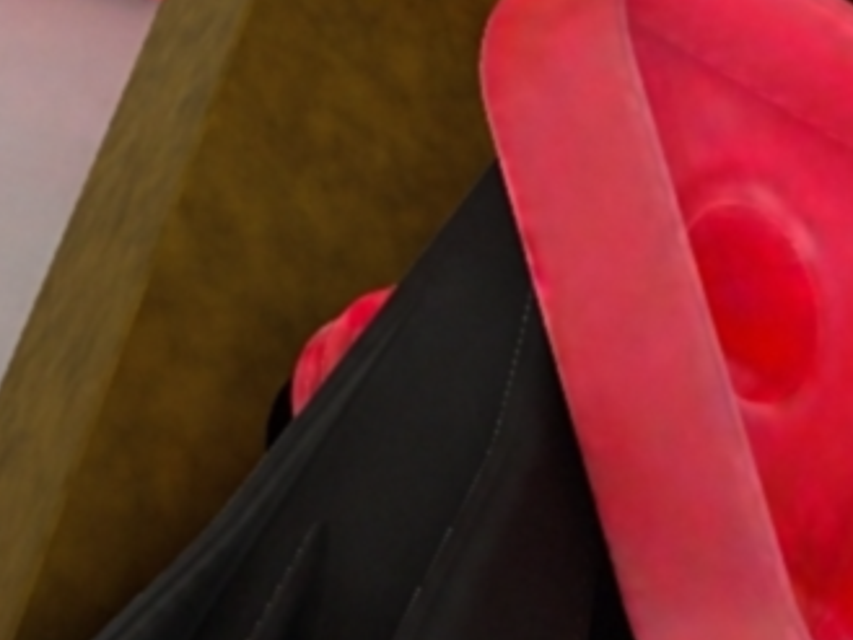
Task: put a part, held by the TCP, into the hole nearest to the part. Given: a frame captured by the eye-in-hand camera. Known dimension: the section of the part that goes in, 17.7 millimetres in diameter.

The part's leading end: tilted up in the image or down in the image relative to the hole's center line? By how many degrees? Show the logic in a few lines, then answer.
Leading end at [359, 407]
50 mm back along its center line: [809, 286]
If it were straight, that would be at [795, 237]
The difference has a component of 50.2 px down in the image
At about 15.76 px/mm, that's 50.2 / 15.76 = 3.2 mm
Its back end leans asin(3.2 / 50) = 4° that way, so its leading end points up in the image
Final answer: Up, 4 degrees
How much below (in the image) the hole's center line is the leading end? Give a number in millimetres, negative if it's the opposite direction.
-3.4
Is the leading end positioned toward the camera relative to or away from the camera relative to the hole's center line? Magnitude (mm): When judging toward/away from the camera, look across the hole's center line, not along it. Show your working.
Leading end at [359, 407], hole at [346, 451]
Gap along the axis ≈ 18.0 mm
Pushed straight in, it lands at [251, 449]
Its miss has a component of 88.8 px toward the camera
Scale that way ≈ 8.66 px/mm
Offset = 88.8 / 8.66 = 10.3 mm
Final answer: Toward, 10.3 mm
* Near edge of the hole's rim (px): [272, 480]
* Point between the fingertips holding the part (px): [671, 171]
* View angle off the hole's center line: 36 degrees
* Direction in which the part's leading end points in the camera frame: [-0.61, 0.29, 0.73]
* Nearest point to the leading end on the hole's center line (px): [457, 411]
